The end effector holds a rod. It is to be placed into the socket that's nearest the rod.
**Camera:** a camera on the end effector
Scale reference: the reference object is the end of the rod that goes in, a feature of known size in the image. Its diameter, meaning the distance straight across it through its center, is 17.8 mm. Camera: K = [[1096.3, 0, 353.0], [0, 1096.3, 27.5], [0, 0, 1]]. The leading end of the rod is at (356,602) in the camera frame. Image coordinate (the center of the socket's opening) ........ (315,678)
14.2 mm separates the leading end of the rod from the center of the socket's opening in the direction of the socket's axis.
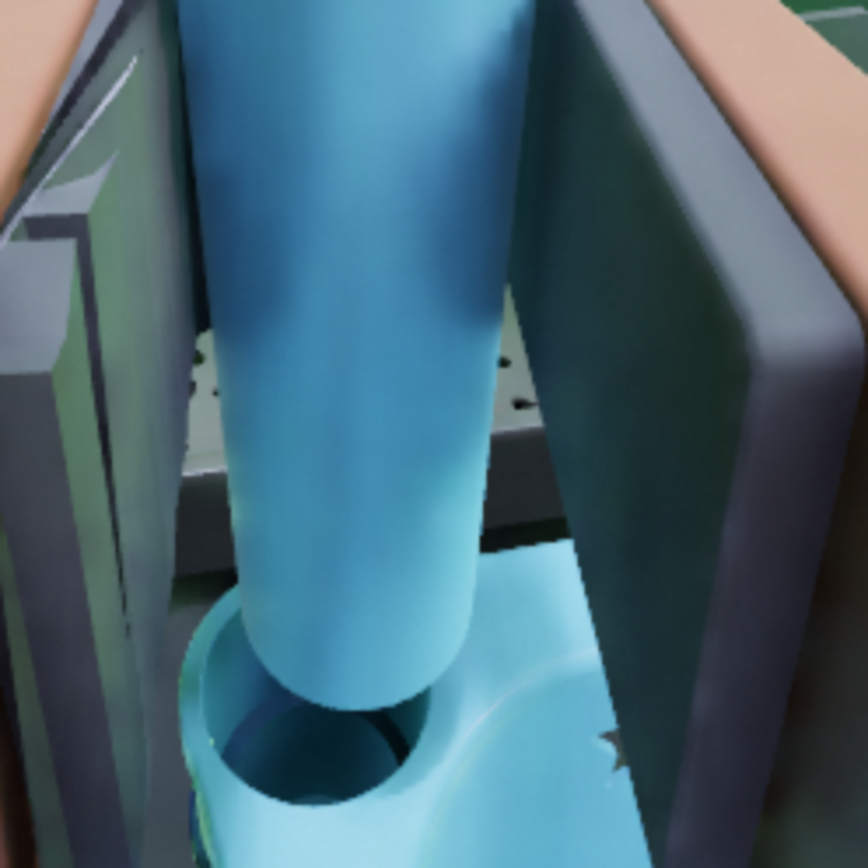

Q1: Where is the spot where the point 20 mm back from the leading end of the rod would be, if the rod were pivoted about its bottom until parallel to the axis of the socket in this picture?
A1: (361,418)
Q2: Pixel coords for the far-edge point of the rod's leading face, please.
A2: (355,504)
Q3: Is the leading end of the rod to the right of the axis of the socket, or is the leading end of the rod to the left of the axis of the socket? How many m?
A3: right, 0.0032 m
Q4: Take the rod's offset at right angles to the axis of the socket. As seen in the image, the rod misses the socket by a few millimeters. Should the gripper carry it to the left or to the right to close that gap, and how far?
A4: To the left, 3.2 mm
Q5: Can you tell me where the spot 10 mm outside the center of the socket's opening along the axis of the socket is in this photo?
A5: (315,605)
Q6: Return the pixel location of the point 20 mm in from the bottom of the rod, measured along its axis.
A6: (356,417)
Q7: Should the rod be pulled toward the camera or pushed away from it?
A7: pushed
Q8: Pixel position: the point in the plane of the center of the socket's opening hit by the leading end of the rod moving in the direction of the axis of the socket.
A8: (353,708)
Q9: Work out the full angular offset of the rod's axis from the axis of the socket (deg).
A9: 1°
